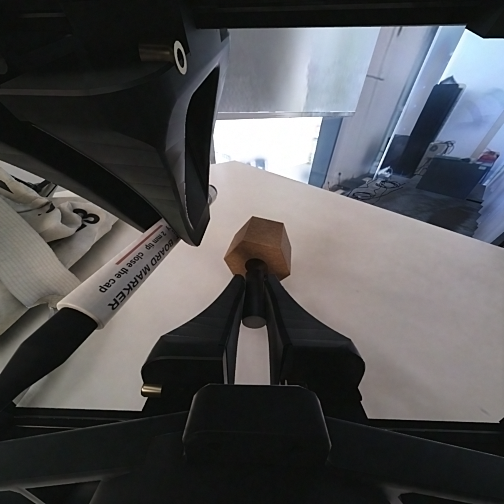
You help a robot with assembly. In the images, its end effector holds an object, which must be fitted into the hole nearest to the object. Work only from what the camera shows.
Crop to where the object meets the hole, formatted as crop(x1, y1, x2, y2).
crop(210, 260, 310, 360)
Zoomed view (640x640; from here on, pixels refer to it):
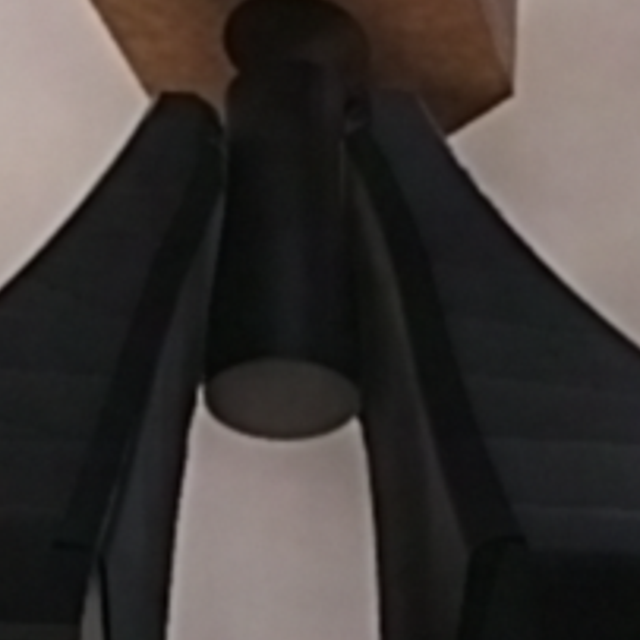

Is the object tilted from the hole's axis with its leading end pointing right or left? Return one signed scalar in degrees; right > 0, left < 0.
-9

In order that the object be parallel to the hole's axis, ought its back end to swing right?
no

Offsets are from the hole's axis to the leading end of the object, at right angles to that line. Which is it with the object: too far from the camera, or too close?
Too far from the camera, 5 mm.

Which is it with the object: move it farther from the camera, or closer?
Move it closer to the camera, 5 mm.

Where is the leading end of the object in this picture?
(288, 102)

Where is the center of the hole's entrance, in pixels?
(296, 47)

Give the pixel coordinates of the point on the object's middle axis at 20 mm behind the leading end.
(285, 254)

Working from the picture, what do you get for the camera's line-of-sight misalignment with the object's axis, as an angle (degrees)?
47

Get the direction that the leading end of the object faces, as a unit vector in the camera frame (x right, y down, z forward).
[0.03, -0.64, 0.77]

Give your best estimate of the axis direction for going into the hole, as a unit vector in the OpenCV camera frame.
[0.19, -0.62, 0.76]

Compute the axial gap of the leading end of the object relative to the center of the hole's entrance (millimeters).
3

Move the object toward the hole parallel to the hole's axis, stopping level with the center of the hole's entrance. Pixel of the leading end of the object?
(293, 82)
